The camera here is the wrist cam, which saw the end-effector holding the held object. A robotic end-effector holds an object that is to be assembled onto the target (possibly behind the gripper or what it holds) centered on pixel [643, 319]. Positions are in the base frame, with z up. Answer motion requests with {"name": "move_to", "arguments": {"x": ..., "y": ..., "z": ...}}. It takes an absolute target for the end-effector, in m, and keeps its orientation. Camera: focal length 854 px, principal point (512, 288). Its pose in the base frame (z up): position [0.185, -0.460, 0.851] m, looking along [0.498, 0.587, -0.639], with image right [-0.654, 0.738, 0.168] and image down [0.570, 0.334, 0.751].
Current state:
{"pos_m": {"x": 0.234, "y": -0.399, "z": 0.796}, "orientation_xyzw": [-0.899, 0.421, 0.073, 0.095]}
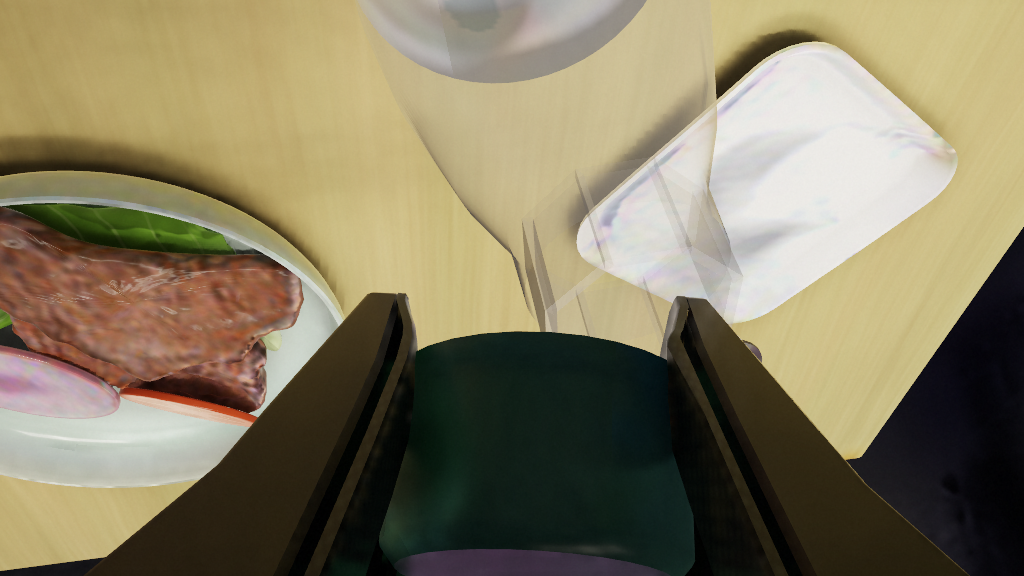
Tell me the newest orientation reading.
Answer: [-0.899, 0.421, 0.073, 0.095]

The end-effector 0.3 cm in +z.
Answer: {"name": "move_to", "arguments": {"x": 0.234, "y": -0.399, "z": 0.799}}
